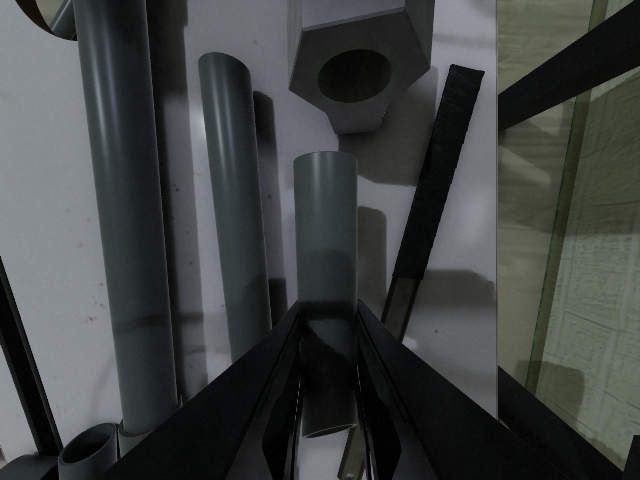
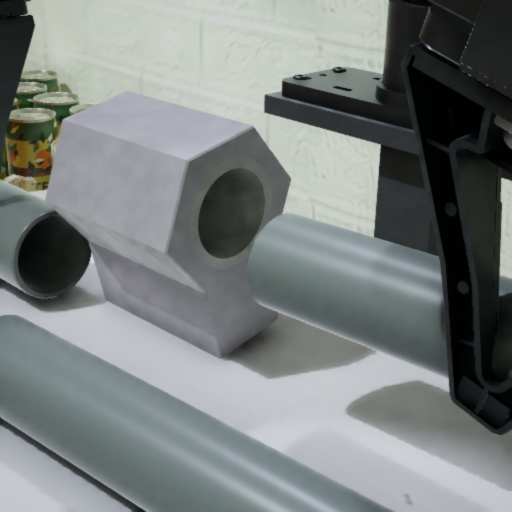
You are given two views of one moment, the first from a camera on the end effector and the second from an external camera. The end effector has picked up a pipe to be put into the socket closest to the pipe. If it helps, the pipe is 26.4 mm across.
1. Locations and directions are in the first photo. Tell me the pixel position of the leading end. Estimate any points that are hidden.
(325, 162)

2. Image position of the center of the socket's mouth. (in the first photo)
(353, 81)

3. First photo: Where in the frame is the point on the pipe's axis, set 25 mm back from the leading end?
(326, 222)

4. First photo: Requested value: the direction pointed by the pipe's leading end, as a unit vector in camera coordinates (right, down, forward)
[-0.02, -0.99, -0.10]

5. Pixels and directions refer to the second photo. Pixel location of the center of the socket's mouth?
(232, 213)

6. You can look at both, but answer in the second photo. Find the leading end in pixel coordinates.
(279, 260)

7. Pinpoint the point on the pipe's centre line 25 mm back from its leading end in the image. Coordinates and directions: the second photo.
(354, 285)

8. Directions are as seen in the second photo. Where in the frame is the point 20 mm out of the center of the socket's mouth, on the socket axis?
(282, 232)

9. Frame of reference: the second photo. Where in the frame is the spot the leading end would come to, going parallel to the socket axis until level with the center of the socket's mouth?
(206, 231)

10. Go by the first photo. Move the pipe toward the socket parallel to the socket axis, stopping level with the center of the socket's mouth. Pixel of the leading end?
(325, 85)

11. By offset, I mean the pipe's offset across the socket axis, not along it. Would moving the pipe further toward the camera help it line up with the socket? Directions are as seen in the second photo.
No

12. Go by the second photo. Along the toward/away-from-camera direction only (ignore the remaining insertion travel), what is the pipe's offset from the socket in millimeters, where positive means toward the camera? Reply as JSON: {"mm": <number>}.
{"mm": 8.1}

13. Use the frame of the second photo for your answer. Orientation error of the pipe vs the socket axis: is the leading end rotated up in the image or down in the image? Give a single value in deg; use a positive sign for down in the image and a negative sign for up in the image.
2

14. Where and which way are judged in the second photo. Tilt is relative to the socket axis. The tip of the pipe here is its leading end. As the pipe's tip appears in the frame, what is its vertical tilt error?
Tip tilted down

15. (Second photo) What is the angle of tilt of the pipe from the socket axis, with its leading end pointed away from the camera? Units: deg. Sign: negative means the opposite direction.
-1

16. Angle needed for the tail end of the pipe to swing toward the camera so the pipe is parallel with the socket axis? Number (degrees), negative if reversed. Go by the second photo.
1

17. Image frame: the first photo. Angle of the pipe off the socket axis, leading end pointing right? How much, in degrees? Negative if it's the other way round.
-1
